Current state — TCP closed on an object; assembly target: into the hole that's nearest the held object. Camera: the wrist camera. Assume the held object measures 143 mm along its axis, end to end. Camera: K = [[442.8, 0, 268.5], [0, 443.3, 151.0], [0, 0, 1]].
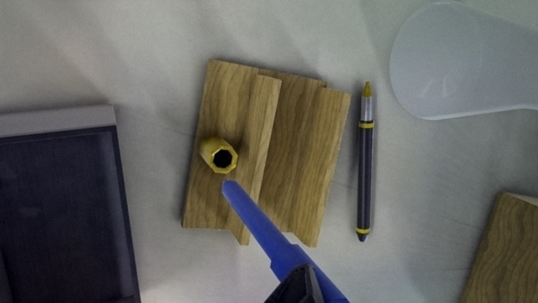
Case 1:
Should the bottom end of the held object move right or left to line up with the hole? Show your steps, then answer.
Leading end at [224, 181], hole at [223, 159]
Gap along the axis ≈ 9.2 mm
Pushed straight in, it lands at [220, 176]
Its miss has a component of 3.3 px left
Scale that way ≈ 1.64 px/mm
Offset = 3.3 / 1.64 = 2.0 mm
So: right
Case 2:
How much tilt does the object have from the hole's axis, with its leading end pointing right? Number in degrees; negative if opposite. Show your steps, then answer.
Leading end at [224, 181]
50 mm back along its center line: [250, 213]
If it were straight, that would be at [251, 213]
The difference has a component of 1.7 px left
At about 2.02 px/mm, that's 1.7 / 2.02 = 0.8 mm
Its rear end leans asin(0.8 / 50) = 1° that way, so its leading end points right
So: 1
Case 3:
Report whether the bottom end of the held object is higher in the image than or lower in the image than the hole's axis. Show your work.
Leading end at [224, 181], hole at [223, 159]
Gap along the axis ≈ 9.2 mm
Pushed straight in, it lands at [220, 176]
Its miss has a component of 16.6 px down in the image
Scale that way ≈ 1.6 px/mm
Offset = 16.6 / 1.6 = 10.4 mm
So: lower
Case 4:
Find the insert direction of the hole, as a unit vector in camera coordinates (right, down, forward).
[-0.35, -0.25, 0.90]
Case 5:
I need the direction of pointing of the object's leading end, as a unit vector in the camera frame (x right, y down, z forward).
[-0.33, -0.24, 0.91]
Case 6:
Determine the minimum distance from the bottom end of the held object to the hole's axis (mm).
10.5
